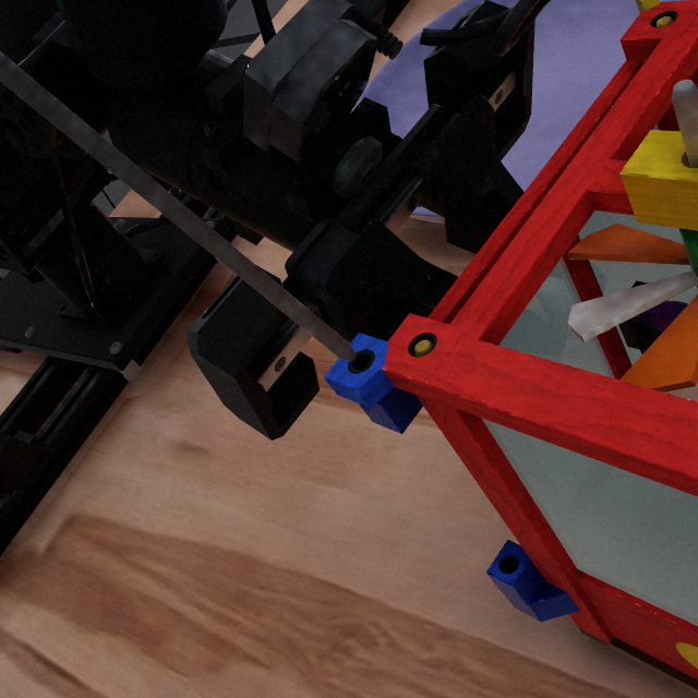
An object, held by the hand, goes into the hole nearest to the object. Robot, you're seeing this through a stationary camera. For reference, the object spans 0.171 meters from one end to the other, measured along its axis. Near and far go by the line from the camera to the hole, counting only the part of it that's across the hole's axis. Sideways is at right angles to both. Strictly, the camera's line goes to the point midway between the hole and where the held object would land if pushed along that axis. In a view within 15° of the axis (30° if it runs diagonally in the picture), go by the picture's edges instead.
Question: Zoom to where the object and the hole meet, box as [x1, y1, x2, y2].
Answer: [270, 290, 390, 410]
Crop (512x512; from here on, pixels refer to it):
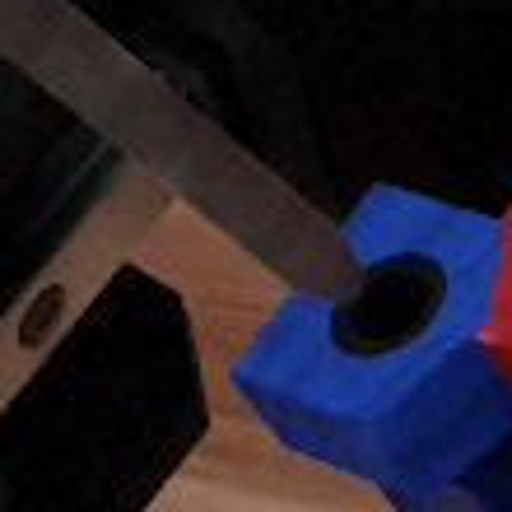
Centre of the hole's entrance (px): (387, 304)
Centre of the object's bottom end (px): (354, 290)
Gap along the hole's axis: 5 mm
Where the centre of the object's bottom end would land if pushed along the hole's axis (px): (391, 340)
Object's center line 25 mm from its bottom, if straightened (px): (145, 8)
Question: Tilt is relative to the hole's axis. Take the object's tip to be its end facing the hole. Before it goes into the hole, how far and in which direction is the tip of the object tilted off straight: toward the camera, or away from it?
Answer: 8° toward the camera
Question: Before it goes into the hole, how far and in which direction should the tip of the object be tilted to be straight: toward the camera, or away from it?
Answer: 8° away from the camera
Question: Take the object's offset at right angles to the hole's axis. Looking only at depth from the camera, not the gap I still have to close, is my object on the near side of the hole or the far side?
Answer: It's on the near side.
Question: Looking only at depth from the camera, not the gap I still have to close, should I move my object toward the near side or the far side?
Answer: Toward the far side.
